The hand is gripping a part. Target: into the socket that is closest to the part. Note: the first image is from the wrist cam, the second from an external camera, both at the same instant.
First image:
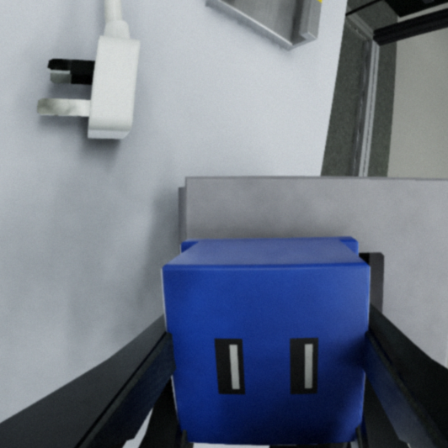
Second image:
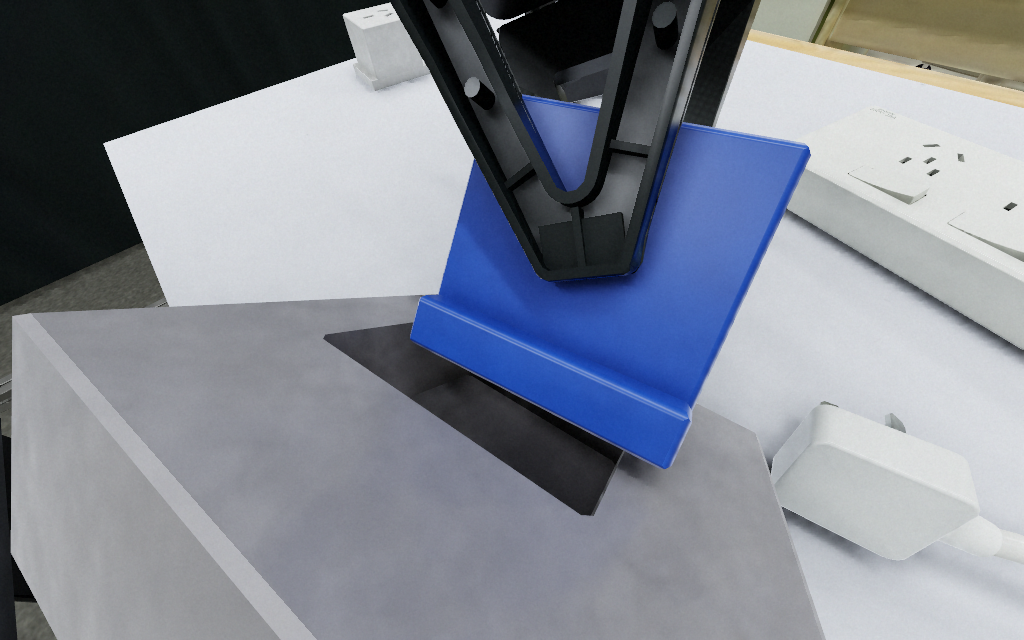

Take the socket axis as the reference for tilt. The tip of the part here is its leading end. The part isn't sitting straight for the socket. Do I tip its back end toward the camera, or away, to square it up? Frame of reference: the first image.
Toward
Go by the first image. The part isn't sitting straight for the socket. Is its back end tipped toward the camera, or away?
Away
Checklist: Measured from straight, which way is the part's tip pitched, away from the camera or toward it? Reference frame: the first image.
The tip is pitched 3° toward the camera.
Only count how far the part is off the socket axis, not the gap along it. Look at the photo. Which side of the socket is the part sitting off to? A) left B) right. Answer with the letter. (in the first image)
A
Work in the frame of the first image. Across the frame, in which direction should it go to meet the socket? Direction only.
right
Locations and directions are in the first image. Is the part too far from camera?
No
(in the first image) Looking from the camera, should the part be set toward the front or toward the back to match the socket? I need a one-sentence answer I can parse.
It should be set toward the back.
